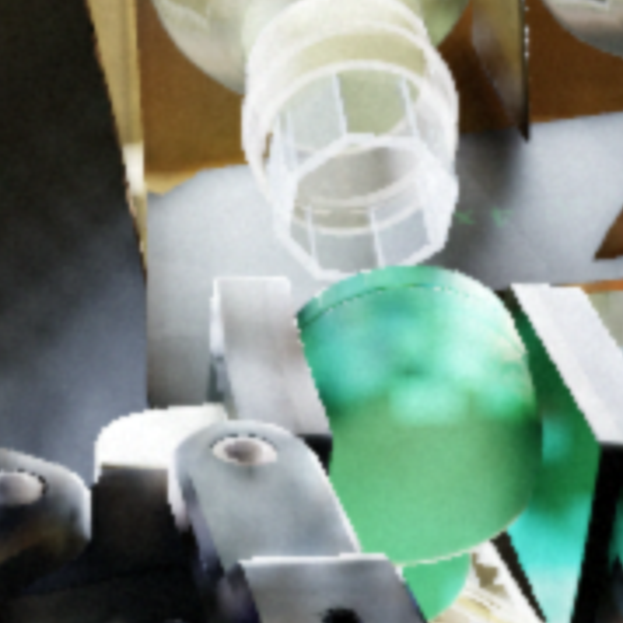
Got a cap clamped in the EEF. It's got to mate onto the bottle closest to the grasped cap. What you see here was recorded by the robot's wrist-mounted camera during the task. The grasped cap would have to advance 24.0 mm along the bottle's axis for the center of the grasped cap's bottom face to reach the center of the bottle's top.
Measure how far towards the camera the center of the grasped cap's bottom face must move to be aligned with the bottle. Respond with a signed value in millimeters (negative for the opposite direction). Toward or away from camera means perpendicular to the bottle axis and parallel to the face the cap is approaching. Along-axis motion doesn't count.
2.3
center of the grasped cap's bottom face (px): [394, 362]
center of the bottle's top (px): [366, 211]
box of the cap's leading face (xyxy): [272, 263, 516, 452]
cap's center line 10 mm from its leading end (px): [406, 427]
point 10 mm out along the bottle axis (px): [376, 264]
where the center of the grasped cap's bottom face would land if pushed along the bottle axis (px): [368, 228]
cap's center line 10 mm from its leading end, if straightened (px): [406, 426]
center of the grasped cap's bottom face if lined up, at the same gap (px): [391, 345]
